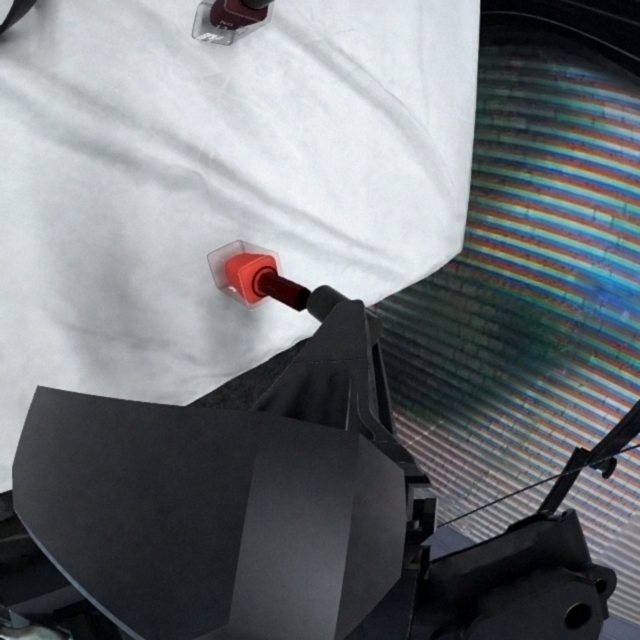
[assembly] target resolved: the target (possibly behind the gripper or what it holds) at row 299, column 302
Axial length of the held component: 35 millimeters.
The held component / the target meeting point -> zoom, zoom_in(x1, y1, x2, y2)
zoom_in(260, 240, 360, 340)
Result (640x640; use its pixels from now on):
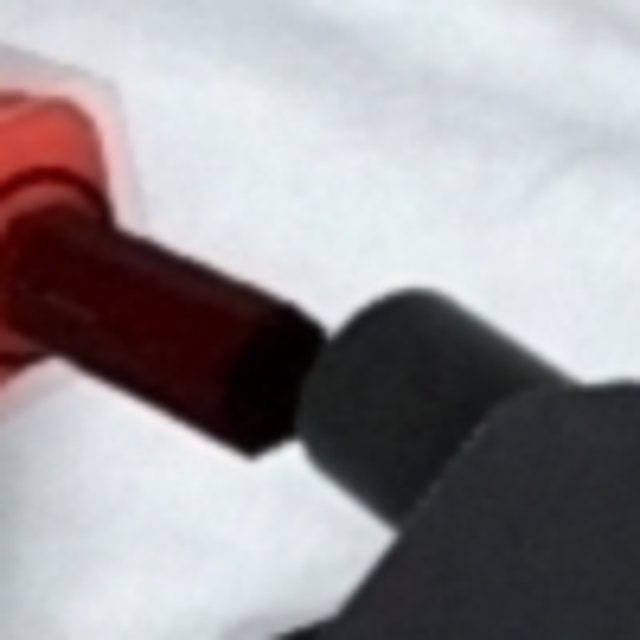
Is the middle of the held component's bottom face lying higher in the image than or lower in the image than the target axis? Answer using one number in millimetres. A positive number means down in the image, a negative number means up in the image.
-3.4
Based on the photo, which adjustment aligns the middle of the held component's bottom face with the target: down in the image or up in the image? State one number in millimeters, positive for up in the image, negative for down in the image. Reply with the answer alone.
-3.4
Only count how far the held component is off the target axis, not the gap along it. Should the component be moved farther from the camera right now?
No
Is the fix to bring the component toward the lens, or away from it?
Toward the lens, 5.2 mm.
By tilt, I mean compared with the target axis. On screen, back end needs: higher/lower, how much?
Higher, 8°
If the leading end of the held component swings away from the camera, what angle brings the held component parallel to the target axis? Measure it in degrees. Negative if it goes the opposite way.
-2
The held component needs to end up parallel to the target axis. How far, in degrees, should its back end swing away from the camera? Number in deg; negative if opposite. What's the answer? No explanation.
2
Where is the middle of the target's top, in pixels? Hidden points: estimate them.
(271, 382)
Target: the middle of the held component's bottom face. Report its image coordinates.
(386, 387)
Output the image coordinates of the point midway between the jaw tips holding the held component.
(609, 473)
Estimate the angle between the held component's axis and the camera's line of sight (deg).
47°
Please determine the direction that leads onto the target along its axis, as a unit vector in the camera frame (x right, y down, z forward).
[-0.68, -0.35, 0.64]
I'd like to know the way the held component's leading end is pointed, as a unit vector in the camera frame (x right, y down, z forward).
[-0.59, -0.47, 0.65]
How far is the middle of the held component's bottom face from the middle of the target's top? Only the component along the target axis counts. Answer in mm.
6.3 mm
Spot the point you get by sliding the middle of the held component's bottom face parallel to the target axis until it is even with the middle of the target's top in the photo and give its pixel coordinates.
(331, 361)
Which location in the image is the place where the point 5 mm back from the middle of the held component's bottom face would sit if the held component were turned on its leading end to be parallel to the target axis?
(432, 408)
